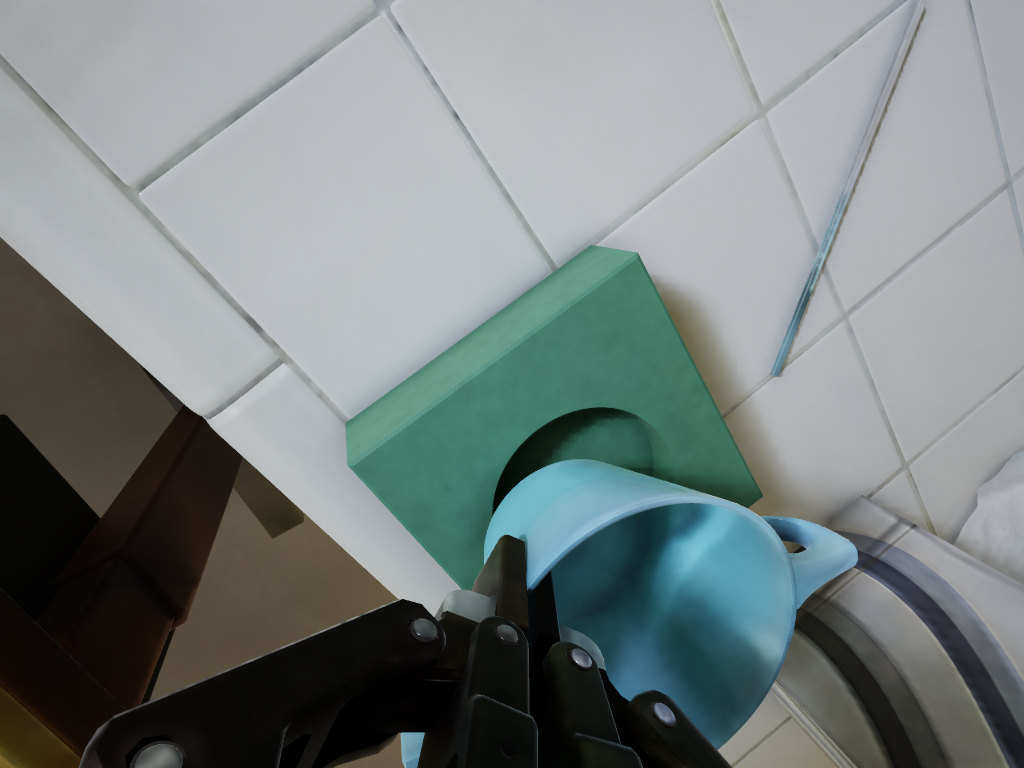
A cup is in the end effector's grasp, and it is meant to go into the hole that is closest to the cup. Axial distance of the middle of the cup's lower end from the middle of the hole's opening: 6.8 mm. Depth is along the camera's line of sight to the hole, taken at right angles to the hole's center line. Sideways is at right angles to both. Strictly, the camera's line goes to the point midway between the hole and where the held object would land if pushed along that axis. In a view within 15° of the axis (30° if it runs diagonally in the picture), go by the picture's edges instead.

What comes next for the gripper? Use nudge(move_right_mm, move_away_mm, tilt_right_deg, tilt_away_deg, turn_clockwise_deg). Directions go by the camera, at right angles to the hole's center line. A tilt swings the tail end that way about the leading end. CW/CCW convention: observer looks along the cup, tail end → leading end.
nudge(15.5, -2.7, -2, 1, 0)

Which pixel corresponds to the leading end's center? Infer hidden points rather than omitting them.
[566, 537]

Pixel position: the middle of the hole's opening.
[587, 499]

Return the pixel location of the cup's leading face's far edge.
[607, 589]

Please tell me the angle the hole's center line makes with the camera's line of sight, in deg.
37°

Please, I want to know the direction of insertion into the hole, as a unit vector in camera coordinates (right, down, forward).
[-0.28, -0.29, 0.91]

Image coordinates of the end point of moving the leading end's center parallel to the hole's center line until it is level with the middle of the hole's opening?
[560, 528]

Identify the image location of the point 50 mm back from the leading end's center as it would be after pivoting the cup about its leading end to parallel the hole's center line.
[627, 625]

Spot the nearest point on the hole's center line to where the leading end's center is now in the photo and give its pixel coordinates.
[594, 508]
